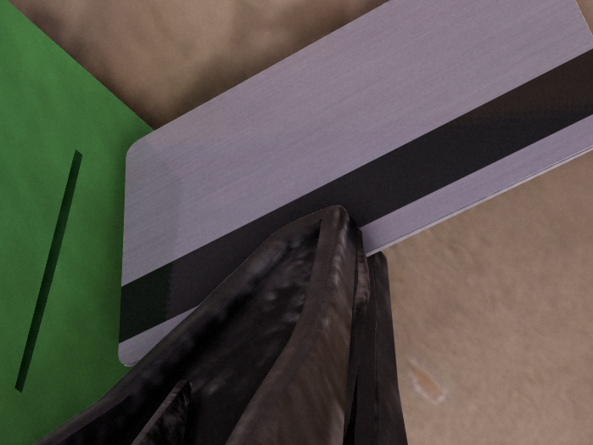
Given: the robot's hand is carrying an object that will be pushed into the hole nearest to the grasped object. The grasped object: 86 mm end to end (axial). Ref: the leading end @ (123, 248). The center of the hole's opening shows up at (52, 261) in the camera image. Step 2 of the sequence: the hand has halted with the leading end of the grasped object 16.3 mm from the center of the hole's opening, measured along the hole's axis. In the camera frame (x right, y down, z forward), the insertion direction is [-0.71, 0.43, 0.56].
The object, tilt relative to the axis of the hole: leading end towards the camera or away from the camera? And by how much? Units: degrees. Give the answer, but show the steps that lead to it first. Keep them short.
If it were straight, the object would be seen about 53° from end-on
It's seen about 63° from end-on
Its tail end leans 63 - 53 = 10° away from the camera, so its leading end points towards the camera
Answer: towards, 10°
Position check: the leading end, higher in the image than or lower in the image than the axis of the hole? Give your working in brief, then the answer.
Leading end at (123, 248), hole at (52, 261)
Gap along the axis ≈ 16.3 mm
Pushed straight in, it lands at (59, 277)
Its miss has a component of 18.5 px down in the image
Scale that way ≈ 5.5 px/mm
Offset = 18.5 / 5.5 = 3.4 mm
Answer: lower
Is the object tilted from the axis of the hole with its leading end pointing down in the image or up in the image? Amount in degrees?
down, 2°
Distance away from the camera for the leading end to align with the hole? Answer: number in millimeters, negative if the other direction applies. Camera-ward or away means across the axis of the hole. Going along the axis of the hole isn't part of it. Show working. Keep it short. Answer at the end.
Leading end at (123, 248), hole at (52, 261)
Gap along the axis ≈ 16.3 mm
Pushed straight in, it lands at (59, 277)
Its miss has a component of 0.2 px away from the camera
Scale that way ≈ 3.54 px/mm
Offset = 0.2 / 3.54 = 0.1 mm
Answer: -0.1
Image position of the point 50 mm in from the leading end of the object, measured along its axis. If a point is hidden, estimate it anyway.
(371, 120)
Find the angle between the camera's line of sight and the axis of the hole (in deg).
50°
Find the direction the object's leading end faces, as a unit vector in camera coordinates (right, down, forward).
[-0.78, 0.48, 0.40]
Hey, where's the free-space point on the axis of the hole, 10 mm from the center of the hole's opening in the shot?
(90, 242)
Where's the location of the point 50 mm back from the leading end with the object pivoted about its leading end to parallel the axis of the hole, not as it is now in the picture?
(359, 139)
